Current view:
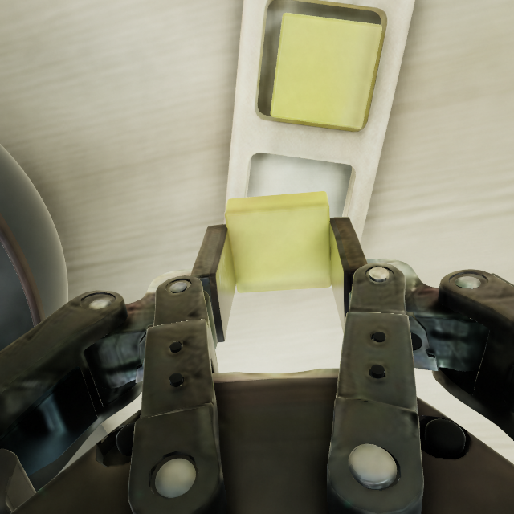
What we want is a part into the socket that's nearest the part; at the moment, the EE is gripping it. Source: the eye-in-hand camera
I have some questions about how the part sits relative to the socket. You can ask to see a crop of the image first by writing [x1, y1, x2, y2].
[130, 80, 390, 340]
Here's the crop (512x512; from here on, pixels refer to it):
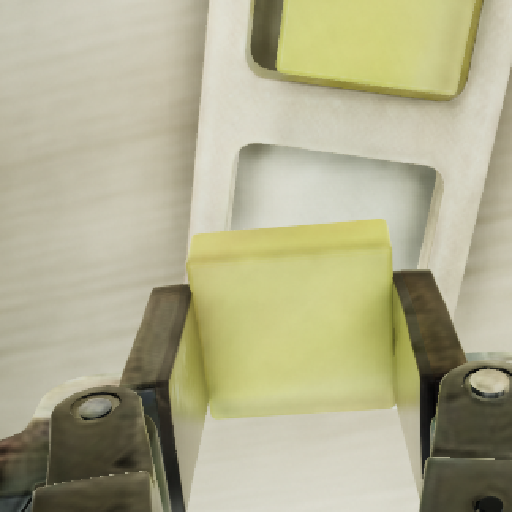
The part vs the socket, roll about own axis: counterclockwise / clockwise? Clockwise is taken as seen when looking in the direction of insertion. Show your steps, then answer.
Across its leading end, its midline runs from (203, 312) to (388, 299)
Matched to the socket, that would run from (202, 296) to (387, 316)
So it's rolled about 12° counterclockwise
=> counterclockwise
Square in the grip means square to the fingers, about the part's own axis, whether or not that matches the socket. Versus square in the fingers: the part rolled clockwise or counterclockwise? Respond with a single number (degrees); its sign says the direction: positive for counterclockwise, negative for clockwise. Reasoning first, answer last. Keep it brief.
Across its leading end, its midline runs from (203, 312) to (388, 299)
Square in the fingers, that would run from (203, 312) to (389, 300)
So it's rolled about 1° counterclockwise
=> 1
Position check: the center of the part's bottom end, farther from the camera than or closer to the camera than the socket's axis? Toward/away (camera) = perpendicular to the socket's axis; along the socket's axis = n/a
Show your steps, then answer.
Leading end at (295, 306), socket at (325, 255)
Gap along the axis ≈ 20.2 mm
Pushed straight in, it lands at (299, 268)
Its miss has a component of 15.4 px farther from the camera
Scale that way ≈ 4.92 px/mm
Offset = 15.4 / 4.92 = 3.1 mm
=> farther
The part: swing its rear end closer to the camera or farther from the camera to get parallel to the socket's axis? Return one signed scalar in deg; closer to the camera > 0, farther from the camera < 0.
10
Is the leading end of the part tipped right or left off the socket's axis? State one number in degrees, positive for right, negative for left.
-3
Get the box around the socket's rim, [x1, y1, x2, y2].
[213, 139, 448, 361]
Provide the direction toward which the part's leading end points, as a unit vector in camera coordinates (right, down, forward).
[0.04, -0.56, 0.83]
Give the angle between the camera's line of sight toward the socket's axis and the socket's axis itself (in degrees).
18 degrees
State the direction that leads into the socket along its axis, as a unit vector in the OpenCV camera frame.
[0.08, -0.40, 0.91]
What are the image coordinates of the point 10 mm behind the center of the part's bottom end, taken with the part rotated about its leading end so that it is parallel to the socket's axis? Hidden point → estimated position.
(293, 328)
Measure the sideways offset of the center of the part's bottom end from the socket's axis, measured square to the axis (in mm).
5.8 mm
